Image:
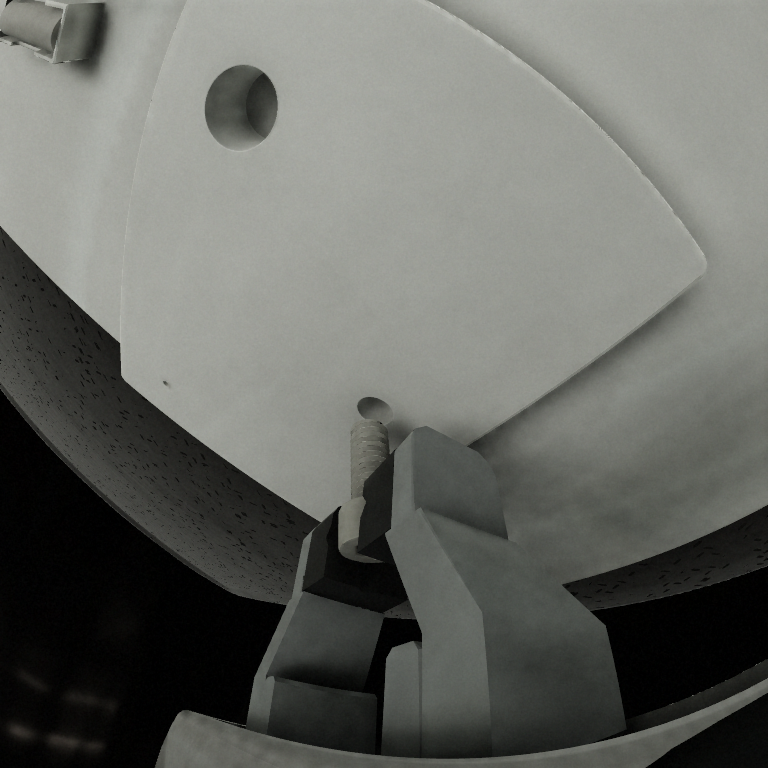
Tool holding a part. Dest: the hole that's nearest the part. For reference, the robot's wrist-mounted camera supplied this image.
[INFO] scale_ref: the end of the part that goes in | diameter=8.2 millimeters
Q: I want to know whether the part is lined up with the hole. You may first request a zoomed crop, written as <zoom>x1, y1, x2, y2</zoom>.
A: <zoom>310, 340, 470, 500</zoom>
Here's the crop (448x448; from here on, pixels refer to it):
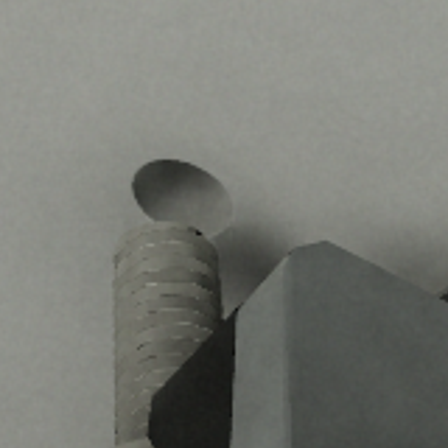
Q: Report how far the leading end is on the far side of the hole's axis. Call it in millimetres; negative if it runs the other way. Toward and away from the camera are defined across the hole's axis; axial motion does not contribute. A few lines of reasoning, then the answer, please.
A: Leading end at [165, 255], hole at [181, 200]
Gap along the axis ≈ 8.9 mm
Pushed straight in, it lands at [200, 179]
Its miss has a component of 27.1 px nearer to the camera
Scale that way ≈ 7.8 px/mm
Offset = 27.1 / 7.8 = 3.5 mm
=> -3.5
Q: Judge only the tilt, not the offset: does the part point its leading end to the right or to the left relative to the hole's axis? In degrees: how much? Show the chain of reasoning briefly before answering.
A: Leading end at [165, 255]
10 mm back along its center line: [170, 358]
If it were straight, that would be at [119, 353]
The difference has a component of 47.9 px to the right
At about 13.79 px/mm, that's 47.9 / 13.79 = 3.5 mm
Its tail end leans asin(3.5 / 10) = 20° that way, so its leading end points to the left
=> left, 20°
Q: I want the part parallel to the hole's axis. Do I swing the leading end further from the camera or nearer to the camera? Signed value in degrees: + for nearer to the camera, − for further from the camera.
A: 7
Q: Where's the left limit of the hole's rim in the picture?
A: [134, 178]
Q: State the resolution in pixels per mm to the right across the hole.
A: 11.6
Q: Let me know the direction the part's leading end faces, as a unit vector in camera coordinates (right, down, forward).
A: [-0.06, -0.66, 0.75]
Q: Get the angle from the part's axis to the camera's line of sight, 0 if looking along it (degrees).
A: 48°
